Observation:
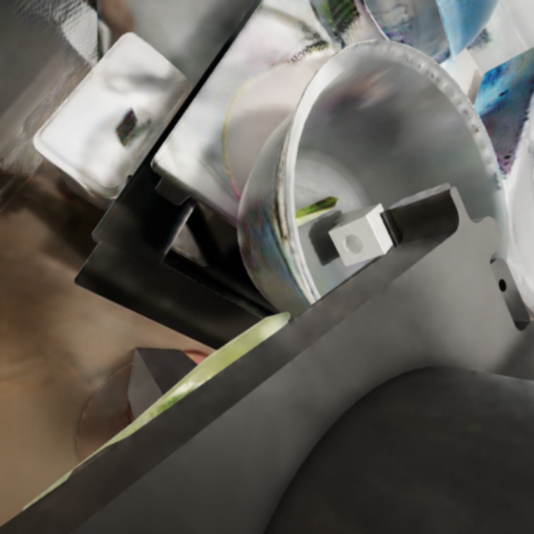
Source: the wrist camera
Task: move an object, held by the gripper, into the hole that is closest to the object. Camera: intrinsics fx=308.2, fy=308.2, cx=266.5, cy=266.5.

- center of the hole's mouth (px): (352, 244)
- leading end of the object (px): (287, 314)
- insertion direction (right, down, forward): [0.56, -0.40, 0.72]
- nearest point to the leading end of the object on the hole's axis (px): (281, 311)
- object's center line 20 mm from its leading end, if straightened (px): (269, 332)
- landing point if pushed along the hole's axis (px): (357, 245)
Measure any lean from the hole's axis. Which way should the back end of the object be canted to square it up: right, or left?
It should be canted right.
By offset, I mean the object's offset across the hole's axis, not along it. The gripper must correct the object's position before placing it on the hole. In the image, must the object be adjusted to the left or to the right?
To the left
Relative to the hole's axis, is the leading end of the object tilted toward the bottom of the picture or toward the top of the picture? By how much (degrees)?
1.4° up
